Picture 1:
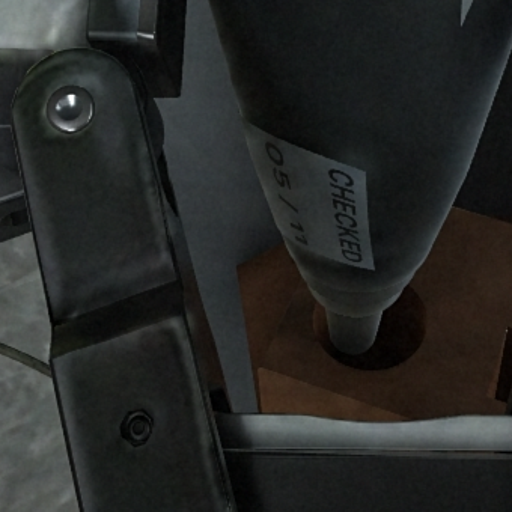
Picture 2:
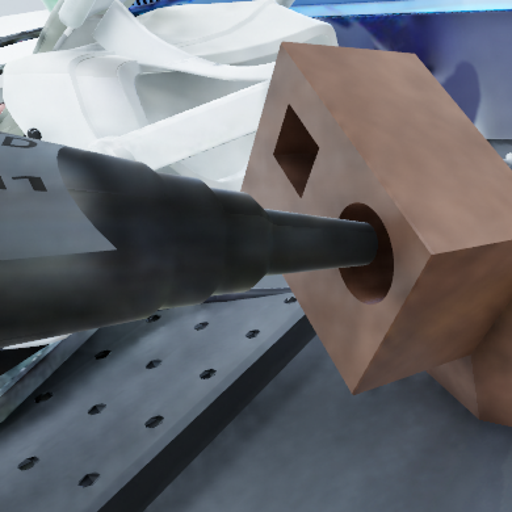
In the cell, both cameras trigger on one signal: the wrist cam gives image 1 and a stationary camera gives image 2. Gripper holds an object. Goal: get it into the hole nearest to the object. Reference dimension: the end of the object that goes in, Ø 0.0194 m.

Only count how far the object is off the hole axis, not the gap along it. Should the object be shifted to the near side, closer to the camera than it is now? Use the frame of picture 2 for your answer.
No

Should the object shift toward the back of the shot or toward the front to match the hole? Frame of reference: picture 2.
Toward the back

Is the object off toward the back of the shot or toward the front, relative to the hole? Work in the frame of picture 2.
Toward the front

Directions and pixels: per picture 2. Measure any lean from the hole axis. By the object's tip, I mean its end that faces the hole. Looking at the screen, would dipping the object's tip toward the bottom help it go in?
No

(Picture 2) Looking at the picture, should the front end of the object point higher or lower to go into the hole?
higher

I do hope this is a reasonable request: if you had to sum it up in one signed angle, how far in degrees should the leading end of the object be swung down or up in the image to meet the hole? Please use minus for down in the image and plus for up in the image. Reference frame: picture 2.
+8°

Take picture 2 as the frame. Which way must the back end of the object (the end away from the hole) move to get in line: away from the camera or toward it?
Away from the camera

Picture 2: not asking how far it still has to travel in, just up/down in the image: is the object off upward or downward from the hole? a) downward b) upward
b
